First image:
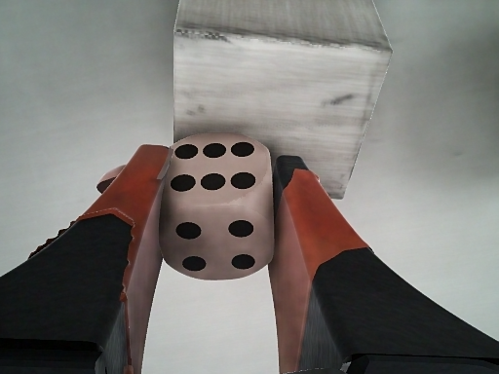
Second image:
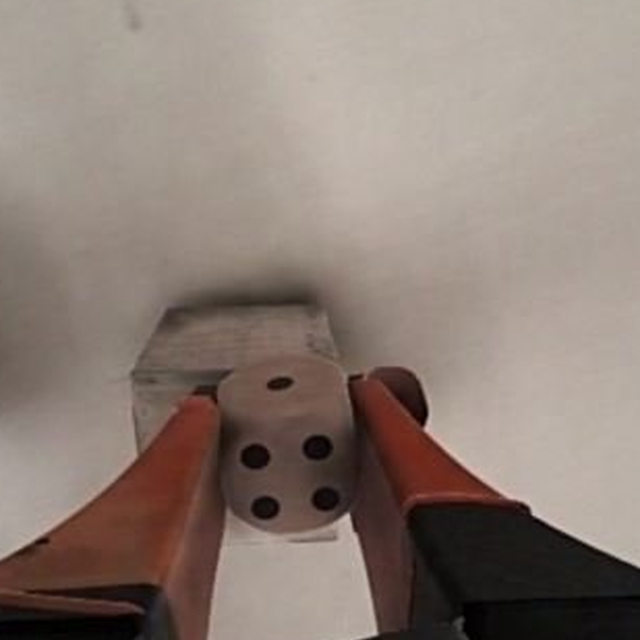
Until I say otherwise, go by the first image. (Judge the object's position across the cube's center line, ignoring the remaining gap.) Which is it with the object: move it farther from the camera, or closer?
Move it closer to the camera, 13.4 mm.

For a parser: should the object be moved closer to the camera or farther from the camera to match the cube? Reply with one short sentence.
It should be moved closer to the camera.

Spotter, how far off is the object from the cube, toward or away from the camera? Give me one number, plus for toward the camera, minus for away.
-13.4 mm

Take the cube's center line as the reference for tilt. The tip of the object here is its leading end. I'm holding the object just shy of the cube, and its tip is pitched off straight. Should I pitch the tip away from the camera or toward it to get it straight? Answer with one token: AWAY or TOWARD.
TOWARD

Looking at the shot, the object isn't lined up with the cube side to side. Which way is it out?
Left

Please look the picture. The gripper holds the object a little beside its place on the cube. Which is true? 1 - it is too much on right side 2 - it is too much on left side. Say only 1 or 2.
2

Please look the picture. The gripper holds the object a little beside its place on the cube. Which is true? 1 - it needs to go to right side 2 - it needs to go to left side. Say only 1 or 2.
1

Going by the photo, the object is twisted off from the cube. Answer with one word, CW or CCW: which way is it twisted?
CCW

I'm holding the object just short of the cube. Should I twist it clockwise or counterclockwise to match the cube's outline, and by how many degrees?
Clockwise, 7.9 degrees.

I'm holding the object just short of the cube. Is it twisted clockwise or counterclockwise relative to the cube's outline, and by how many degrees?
Counterclockwise, 7.9 degrees.
